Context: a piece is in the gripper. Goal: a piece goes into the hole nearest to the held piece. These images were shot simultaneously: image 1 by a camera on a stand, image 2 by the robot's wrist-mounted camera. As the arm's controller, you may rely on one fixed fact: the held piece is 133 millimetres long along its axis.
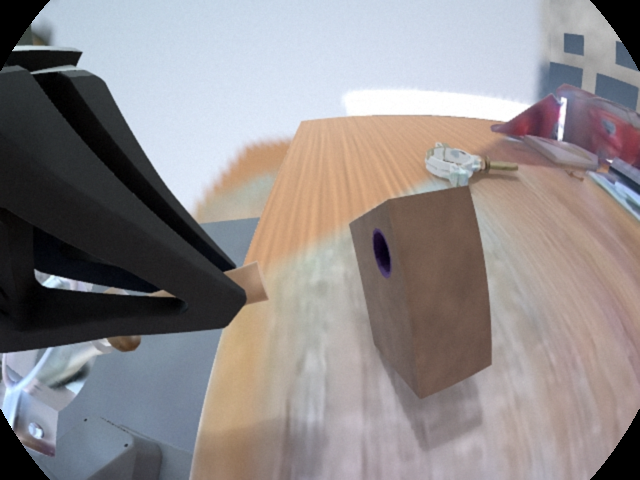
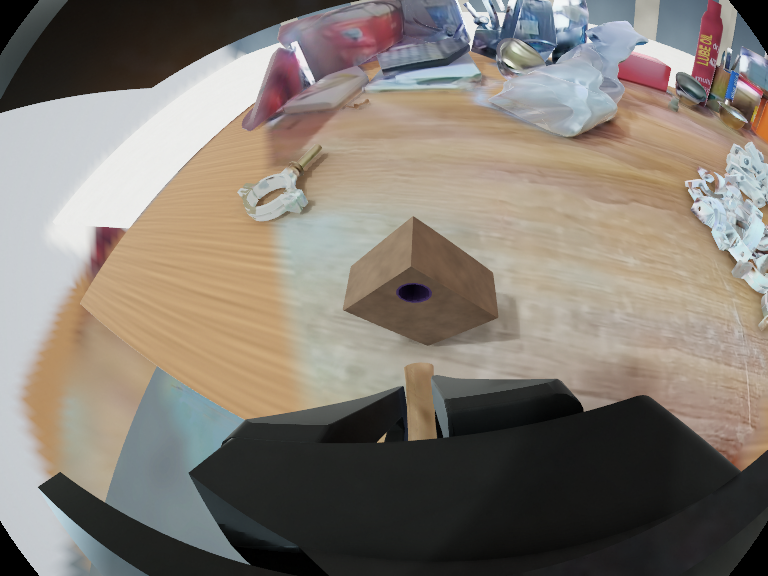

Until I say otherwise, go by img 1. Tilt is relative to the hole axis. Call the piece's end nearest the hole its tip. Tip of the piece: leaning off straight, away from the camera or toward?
Away
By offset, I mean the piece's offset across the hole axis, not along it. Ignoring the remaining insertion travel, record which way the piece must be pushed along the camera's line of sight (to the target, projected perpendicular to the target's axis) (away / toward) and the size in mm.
Away, 6 mm
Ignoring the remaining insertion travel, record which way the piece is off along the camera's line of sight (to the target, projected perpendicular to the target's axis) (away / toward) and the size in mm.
Toward, 6 mm
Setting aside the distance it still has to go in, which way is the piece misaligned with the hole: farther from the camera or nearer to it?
Nearer
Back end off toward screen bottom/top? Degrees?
Toward screen bottom, 5°
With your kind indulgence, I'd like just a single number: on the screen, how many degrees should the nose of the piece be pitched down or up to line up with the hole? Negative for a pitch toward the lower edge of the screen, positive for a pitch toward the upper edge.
-5°
